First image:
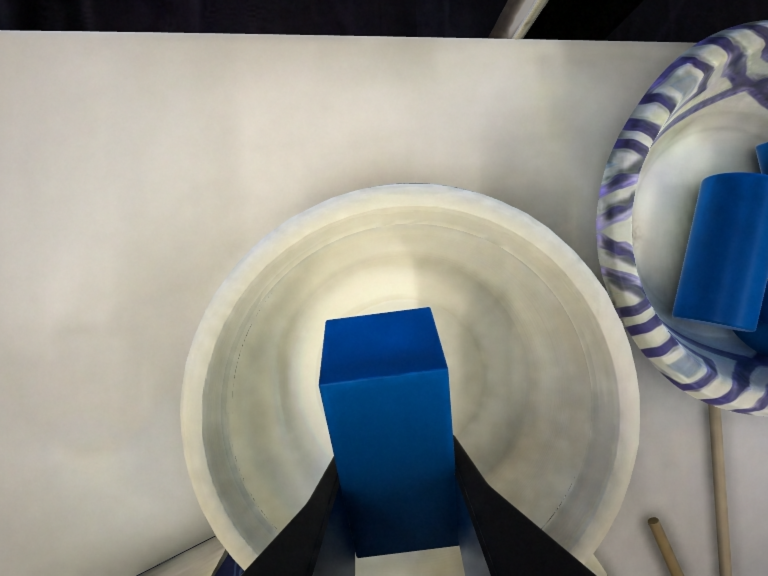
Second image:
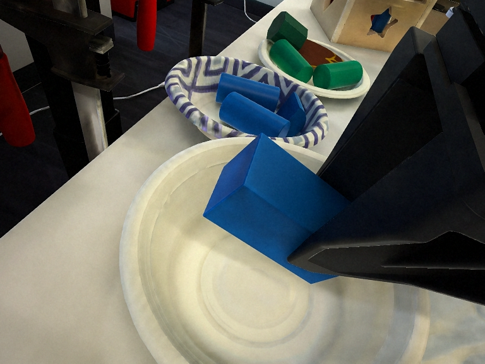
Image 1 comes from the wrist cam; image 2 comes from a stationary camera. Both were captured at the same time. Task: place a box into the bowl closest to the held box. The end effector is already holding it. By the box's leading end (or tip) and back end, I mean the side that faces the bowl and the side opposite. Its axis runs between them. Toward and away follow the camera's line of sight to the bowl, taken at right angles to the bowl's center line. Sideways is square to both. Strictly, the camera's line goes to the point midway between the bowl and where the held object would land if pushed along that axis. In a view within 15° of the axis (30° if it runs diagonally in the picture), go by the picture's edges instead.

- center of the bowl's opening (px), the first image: (412, 418)
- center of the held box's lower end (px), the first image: (389, 399)
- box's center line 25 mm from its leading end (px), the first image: (396, 462)
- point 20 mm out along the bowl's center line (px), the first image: (417, 439)
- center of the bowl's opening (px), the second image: (282, 239)
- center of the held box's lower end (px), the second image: (266, 225)
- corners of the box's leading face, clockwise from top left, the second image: (223, 166), (316, 232), (310, 284), (201, 216)
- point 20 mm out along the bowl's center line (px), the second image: (296, 217)
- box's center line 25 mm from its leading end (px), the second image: (305, 204)
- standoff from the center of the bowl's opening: 16 mm
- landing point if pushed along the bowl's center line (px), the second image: (258, 242)
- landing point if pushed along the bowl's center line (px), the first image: (388, 386)
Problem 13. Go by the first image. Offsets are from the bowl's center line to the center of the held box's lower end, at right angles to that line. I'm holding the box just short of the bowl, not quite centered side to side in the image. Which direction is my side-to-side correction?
Rightward.
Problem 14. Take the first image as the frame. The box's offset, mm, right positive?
-6 mm
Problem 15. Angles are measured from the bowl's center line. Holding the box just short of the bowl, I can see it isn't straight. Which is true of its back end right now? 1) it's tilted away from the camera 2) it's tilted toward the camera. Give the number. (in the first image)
1
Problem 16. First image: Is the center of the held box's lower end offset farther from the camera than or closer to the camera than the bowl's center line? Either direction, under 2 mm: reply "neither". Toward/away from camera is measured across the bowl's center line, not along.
closer
